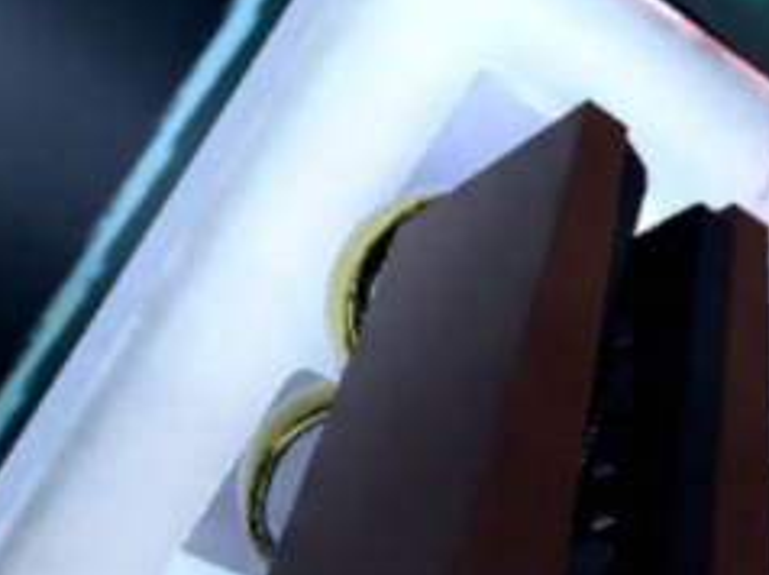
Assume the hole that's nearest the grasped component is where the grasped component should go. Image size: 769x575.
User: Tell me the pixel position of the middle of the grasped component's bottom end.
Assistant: (434, 303)

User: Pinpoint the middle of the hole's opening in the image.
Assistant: (519, 238)

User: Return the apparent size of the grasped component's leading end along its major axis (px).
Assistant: 237 px

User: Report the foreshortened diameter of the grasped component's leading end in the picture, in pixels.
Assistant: 213 px

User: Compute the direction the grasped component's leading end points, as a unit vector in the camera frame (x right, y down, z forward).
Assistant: [-0.46, -0.06, 0.89]

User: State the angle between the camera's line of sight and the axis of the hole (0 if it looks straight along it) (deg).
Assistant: 23 degrees

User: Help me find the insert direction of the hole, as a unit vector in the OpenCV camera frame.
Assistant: [-0.34, -0.18, 0.92]

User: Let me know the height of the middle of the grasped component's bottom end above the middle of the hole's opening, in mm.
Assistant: 3.9 mm

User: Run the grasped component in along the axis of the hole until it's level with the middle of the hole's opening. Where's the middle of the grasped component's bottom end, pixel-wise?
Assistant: (424, 292)

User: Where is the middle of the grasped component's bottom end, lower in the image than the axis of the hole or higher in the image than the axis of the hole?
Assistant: Lower

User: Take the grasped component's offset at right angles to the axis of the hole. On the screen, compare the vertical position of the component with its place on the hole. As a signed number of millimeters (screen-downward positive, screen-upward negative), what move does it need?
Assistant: -4.9 mm

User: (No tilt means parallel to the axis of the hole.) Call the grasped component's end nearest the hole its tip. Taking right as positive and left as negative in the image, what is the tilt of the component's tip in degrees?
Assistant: -8°

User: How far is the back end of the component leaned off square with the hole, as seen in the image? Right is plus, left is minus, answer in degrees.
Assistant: 8°

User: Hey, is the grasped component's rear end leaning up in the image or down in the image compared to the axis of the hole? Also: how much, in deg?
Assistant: Up, 6 degrees

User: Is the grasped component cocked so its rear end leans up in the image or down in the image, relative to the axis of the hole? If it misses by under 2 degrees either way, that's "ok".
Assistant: Up
